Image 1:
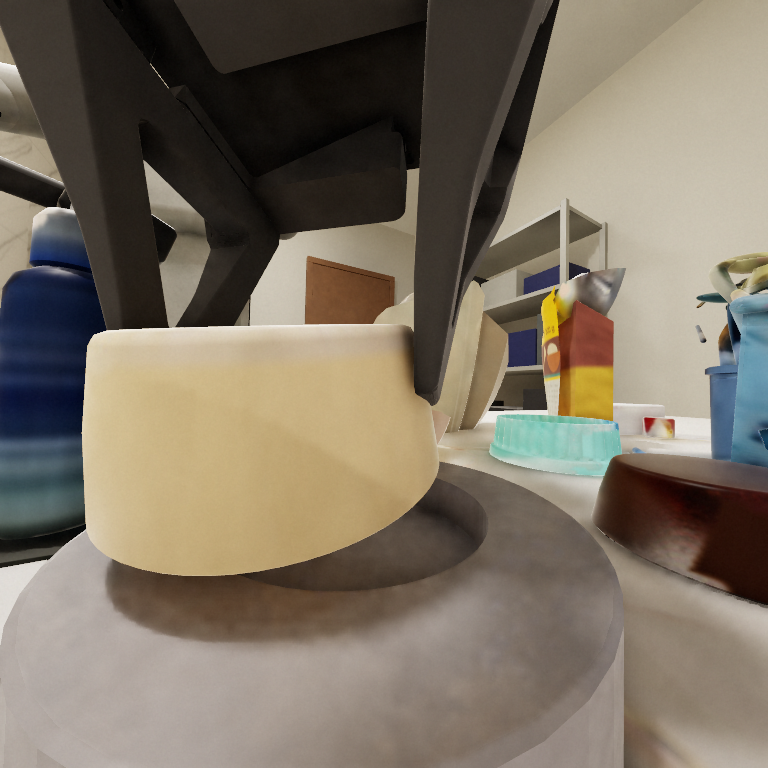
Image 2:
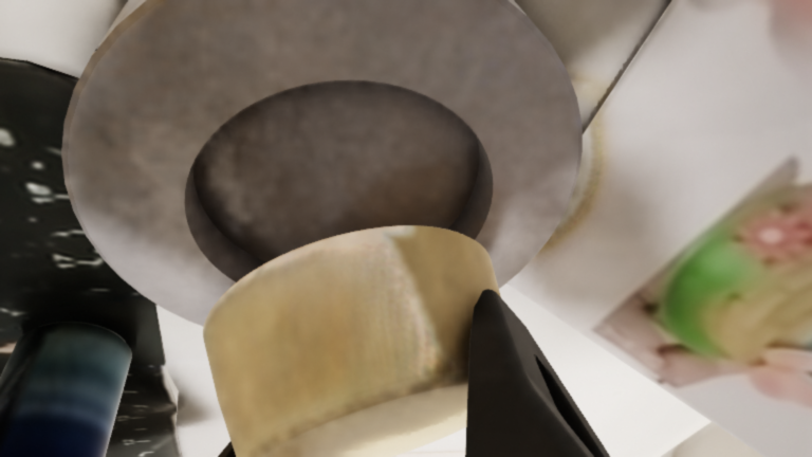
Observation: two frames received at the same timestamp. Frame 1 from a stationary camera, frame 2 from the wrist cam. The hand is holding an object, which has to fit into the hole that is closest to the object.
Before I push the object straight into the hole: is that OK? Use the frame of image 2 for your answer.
Not yet. Tilt the object's back end 7 degrees left and 10 degrees closer to the camera, pivoting on its leading end. Shift the object 16.4 mm closer to the camera. Then slide it straight in.
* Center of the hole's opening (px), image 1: (350, 500)
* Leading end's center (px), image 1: (291, 455)
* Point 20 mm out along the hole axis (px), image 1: (352, 423)
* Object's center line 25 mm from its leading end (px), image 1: (281, 343)
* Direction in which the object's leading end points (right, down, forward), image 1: [0.03, 0.98, 0.19]
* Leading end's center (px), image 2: (356, 310)
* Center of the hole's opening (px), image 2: (347, 217)
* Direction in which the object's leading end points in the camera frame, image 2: [-0.28, -0.79, 0.54]
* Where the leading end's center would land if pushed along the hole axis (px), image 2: (351, 264)
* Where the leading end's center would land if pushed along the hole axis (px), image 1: (289, 517)
